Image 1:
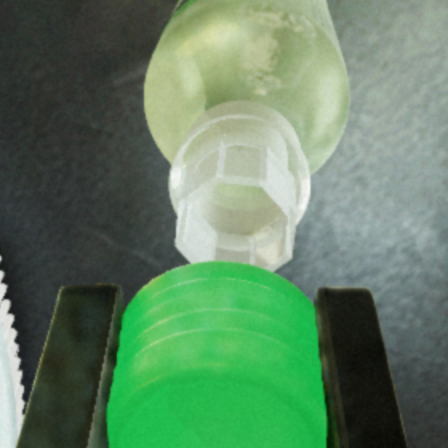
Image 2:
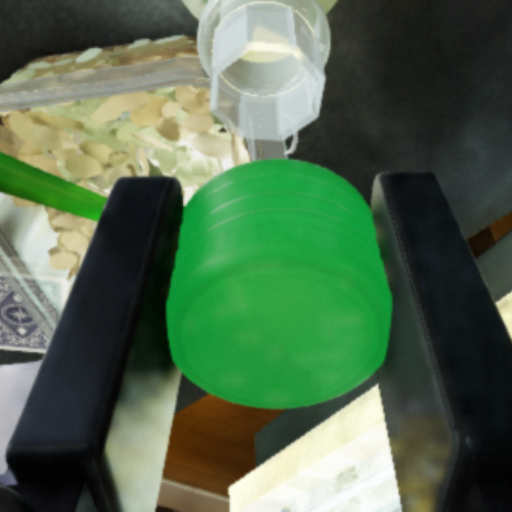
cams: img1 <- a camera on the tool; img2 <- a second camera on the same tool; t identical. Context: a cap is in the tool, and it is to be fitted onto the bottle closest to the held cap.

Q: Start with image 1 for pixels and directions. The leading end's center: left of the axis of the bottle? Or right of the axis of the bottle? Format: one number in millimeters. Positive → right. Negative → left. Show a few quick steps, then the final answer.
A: Leading end at (222, 334), bottle at (235, 230)
Gap along the axis ≈ 31.2 mm
Pushed straight on, it lands at (232, 221)
Its miss has a component of 3.8 px left
Scale that way ≈ 6.29 px/mm
Offset = 3.8 / 6.29 = 0.6 mm
=> -0.6
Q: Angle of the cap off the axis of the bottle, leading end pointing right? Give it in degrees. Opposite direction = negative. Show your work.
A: Leading end at (222, 334)
10 mm back along its center line: (219, 395)
If it were straight, that would be at (218, 385)
The difference has a component of 2.1 px right
At about 8.78 px/mm, that's 2.1 / 8.78 = 0.2 mm
Its rear end leans asin(0.2 / 10) = 1° that way, so its leading end points left
=> -1
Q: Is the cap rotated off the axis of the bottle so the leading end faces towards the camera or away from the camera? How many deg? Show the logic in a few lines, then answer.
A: Leading end at (222, 334)
10 mm back along its center line: (219, 395)
If it were straight, that would be at (218, 385)
The difference has a component of 11.1 px away from the camera
At about 7.42 px/mm, that's 11.1 / 7.42 = 1.5 mm
Its rear end leans asin(1.5 / 10) = 9° that way, so its leading end points towards the camera
=> Towards, 9 deg
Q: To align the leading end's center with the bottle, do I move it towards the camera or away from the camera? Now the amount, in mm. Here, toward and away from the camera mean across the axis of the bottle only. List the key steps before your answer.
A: Image 1: leading end at (222, 334), bottle at (235, 230)
Image 2: leading end at (275, 236), bottle at (266, 94)
Let g be the gap along the axis, d the offset away from image 1's camera, and s the offset to the right in image 1
s ≈ -0.6 mm
In image 1 it looks 12.8 mm out along the axis: 0.46 g + 0.89 d = 12.8
In image 2 it looks 18.2 mm out along the axis: 0.54 g - 0.84 d - 0.1 s = 18.2
Solving: g = 31.0 mm, d = -1.7 mm
=> Away, 1.7 mm
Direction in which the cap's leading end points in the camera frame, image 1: [0.03, -0.44, 0.90]
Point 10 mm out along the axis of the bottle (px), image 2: (267, 129)
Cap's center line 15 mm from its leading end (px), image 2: (279, 321)
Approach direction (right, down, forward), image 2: [-0.03, -0.68, 0.73]
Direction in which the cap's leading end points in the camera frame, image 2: [-0.01, -0.57, 0.82]
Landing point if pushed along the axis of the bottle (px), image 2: (269, 103)
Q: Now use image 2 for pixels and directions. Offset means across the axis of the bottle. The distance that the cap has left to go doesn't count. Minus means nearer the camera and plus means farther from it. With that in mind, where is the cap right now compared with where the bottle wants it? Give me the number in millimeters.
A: +1.7 mm
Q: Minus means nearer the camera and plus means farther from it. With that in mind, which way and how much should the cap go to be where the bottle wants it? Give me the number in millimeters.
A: -1.7 mm
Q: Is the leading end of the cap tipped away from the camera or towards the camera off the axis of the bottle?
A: Away
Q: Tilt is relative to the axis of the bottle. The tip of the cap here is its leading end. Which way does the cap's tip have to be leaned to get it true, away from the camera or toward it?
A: Toward
